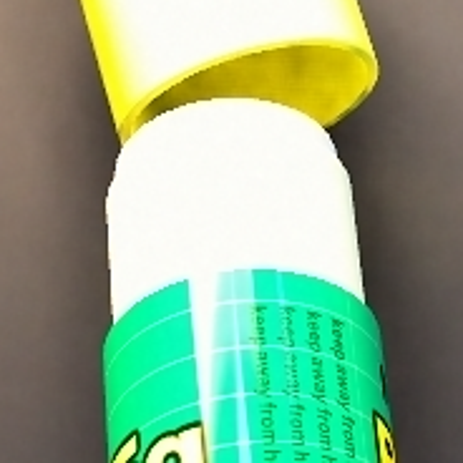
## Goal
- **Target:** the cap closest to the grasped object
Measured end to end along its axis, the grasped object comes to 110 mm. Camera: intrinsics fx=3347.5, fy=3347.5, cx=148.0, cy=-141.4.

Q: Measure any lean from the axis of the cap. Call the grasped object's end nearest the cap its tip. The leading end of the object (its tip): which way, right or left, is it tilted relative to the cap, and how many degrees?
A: Right, 9°

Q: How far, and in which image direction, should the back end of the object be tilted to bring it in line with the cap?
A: 9° to the right

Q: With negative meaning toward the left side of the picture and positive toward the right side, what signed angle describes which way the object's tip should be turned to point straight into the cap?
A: -9°

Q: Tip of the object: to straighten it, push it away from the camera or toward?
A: Toward

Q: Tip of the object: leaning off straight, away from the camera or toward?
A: Away

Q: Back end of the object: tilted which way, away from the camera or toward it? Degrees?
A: Toward the camera, 15°

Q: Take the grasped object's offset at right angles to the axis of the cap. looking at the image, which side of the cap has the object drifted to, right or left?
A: left
